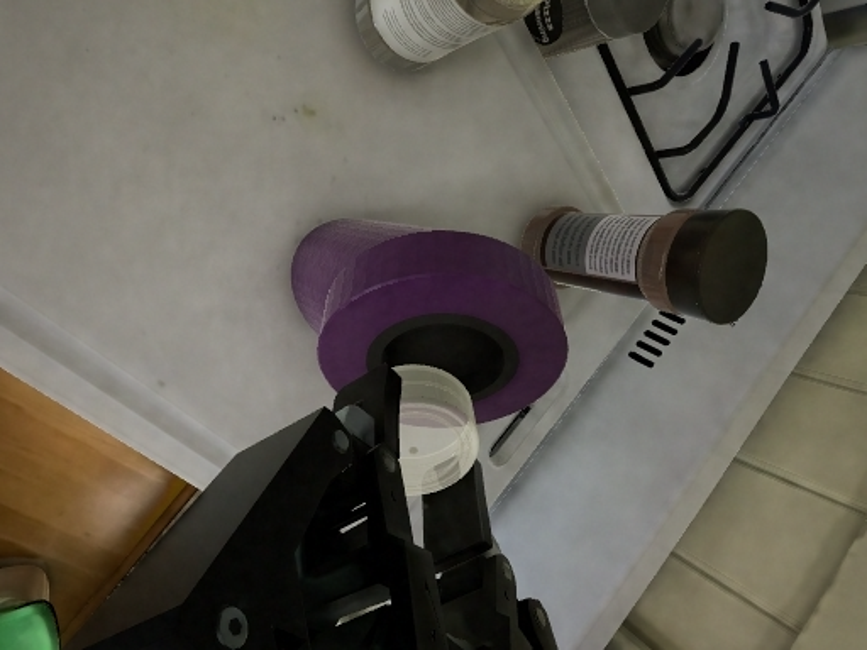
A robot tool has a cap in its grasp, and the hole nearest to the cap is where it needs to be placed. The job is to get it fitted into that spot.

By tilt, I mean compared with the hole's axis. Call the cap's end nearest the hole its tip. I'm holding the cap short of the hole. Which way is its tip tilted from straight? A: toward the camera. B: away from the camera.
B

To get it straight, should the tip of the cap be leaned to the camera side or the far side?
Lean it 17° to the camera side.

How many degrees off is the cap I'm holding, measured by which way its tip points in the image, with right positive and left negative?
-4°

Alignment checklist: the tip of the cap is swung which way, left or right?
left

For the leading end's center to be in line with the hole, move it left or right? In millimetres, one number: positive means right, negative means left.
11.5

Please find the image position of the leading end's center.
x=411, y=414

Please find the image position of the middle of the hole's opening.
x=442, y=364

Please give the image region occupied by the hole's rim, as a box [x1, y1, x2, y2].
[380, 323, 504, 399]

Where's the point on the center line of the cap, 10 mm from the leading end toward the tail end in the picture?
x=412, y=434

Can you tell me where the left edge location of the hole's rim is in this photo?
x=380, y=364

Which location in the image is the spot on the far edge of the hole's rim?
x=441, y=399

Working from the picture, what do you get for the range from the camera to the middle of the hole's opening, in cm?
20.4 cm

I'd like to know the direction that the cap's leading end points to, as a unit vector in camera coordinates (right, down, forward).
[-0.07, -0.53, 0.85]

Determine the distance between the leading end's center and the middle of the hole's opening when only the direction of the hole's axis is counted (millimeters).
22.7

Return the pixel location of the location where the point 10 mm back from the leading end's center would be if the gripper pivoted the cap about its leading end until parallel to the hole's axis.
x=410, y=439

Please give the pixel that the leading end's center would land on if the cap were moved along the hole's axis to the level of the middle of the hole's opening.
x=412, y=363
